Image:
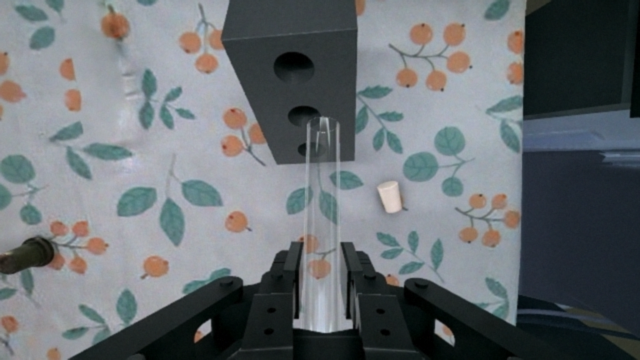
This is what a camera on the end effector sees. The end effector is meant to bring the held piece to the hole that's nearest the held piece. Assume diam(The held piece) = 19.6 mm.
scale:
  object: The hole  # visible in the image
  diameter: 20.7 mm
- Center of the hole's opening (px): [304, 117]
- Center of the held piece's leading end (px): [323, 124]
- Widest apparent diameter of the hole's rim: 34 px
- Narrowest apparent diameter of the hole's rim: 22 px
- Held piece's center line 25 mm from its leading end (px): [322, 162]
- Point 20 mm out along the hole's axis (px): [303, 144]
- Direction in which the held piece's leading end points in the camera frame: [0.01, -0.95, 0.31]
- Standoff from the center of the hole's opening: 4.5 mm
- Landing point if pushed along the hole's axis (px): [323, 118]
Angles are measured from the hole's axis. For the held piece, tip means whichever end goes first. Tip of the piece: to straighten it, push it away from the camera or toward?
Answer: Away
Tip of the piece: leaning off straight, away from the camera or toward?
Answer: Toward
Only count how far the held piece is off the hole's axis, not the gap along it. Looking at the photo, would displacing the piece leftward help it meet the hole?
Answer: Yes
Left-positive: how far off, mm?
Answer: -11.6 mm
